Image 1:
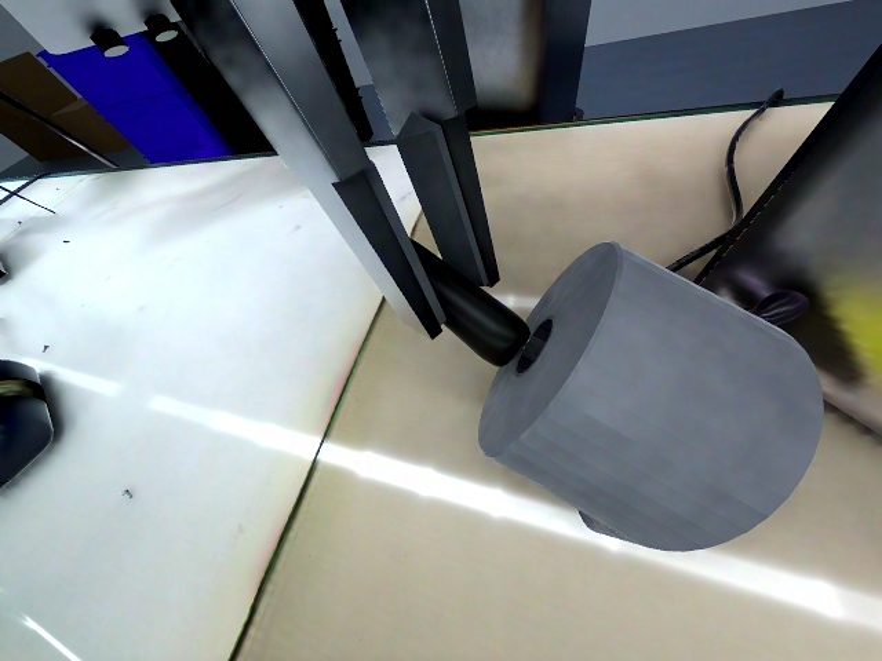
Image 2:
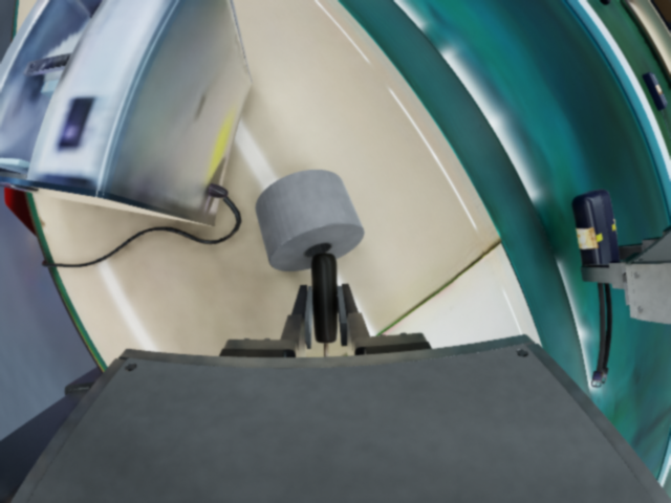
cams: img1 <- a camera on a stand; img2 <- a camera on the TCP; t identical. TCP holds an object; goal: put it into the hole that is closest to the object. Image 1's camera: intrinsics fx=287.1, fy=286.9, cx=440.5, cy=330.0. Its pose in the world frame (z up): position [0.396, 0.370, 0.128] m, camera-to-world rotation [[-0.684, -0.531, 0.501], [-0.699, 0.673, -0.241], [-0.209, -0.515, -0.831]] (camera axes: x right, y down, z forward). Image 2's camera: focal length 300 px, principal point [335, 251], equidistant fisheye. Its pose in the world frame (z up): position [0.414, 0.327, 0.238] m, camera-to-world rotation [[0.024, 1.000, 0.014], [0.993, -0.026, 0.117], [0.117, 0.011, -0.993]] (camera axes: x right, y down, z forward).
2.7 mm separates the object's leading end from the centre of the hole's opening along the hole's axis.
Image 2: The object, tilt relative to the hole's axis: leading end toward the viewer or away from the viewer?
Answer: toward
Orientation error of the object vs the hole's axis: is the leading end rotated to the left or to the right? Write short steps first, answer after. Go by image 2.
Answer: Leading end at [323, 254]
50 mm back along its center line: [325, 336]
If it were straight, that would be at [352, 332]
The difference has a component of 26.9 px to the left
At about 1.73 px/mm, that's 26.9 / 1.73 = 15.5 mm
Its tail end leans asin(15.5 / 50) = 18° that way, so its leading end points to the right
Final answer: right
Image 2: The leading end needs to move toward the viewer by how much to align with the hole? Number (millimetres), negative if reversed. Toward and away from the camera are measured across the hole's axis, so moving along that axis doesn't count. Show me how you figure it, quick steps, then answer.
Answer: Image 2: leading end at [323, 254], hole at [318, 250]
Image 1: leading end at [517, 351], hole at [533, 346]
Let g be the gap along the axis, d the offset away from image 2's camera, and s the offset to the right in image 2
s ≈ 2.5 mm
In image 2 it looks 3.4 mm out along the axis: 0.93 g + 0.37 d = 3.4
In image 1 it looks 3.4 mm across the axis (down is positive): 0.53 d + 0.85 s = 3.4
Solving: g = 2.7 mm, d = 2.4 mm
Final answer: 2.4
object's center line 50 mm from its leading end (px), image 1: [397, 254]
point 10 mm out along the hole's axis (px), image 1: [500, 327]
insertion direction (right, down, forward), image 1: [0.87, 0.49, -0.05]
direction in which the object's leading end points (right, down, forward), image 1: [0.70, 0.62, -0.36]
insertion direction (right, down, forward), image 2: [-0.33, -0.88, 0.35]
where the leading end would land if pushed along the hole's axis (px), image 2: [322, 250]
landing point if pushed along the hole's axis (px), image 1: [526, 356]
